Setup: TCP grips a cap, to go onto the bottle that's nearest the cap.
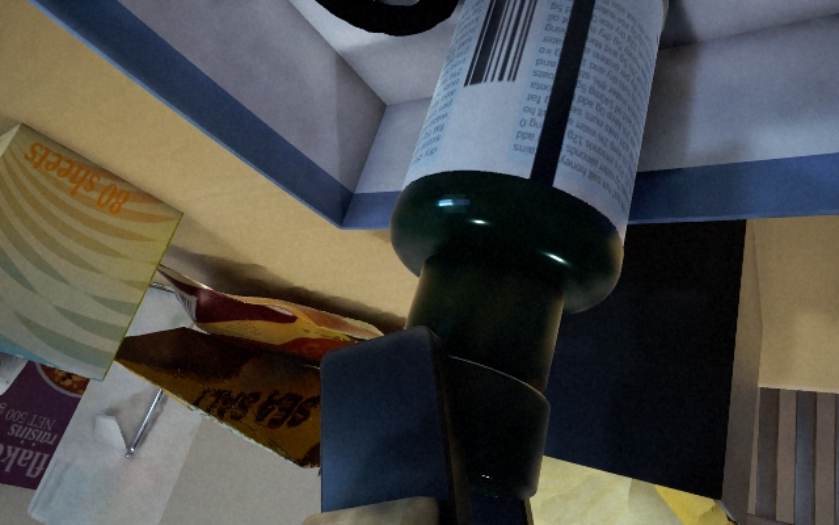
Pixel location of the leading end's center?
(452, 382)

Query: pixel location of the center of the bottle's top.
(469, 370)

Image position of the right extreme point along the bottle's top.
(545, 392)

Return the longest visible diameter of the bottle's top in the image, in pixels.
154 px

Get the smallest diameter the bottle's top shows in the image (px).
30 px

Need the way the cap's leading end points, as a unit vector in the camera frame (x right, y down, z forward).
[0.27, -0.88, 0.40]

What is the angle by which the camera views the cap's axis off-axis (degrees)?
77 degrees

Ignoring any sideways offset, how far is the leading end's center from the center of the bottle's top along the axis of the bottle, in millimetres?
3.3 mm

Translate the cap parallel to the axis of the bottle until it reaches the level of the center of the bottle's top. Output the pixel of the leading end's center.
(456, 367)

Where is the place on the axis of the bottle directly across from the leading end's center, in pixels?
(465, 386)

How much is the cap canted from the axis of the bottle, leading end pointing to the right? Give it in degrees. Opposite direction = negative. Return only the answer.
-1

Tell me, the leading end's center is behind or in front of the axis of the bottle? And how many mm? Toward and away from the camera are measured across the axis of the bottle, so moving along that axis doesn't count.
In front, 0.3 mm

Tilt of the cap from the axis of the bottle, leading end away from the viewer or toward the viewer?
Away

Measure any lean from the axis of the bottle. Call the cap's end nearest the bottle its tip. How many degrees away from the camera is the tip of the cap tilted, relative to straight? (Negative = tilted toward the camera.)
4°
